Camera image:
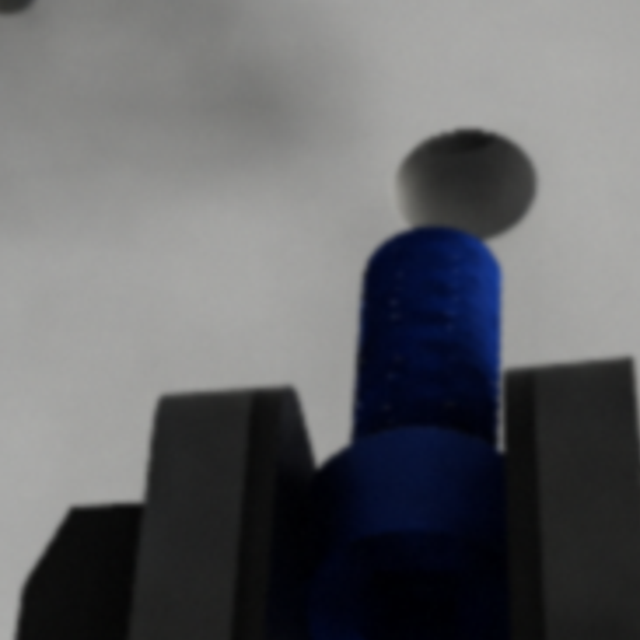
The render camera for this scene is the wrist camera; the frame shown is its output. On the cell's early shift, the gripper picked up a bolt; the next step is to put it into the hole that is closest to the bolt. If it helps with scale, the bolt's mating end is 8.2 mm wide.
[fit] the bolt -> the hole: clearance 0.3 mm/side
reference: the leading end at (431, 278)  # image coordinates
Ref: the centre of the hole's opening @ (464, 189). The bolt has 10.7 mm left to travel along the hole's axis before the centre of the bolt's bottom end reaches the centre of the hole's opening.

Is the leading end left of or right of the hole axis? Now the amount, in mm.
left, 2.6 mm

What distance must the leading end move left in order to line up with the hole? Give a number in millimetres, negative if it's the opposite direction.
-2.6

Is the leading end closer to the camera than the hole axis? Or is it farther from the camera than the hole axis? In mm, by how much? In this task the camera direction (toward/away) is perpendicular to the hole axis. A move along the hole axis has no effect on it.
closer, 2.1 mm

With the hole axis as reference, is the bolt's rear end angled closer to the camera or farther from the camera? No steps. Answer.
closer

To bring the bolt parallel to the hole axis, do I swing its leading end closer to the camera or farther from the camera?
closer

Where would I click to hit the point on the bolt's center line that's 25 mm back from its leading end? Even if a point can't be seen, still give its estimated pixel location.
(419, 574)

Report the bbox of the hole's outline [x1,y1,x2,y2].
[393, 132, 534, 243]

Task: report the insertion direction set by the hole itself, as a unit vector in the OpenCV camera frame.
[-0.03, -0.70, 0.72]

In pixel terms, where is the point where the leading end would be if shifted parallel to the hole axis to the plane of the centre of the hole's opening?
(420, 167)

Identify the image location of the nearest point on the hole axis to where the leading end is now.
(477, 300)

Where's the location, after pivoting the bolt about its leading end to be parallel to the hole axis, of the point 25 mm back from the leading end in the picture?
(463, 584)
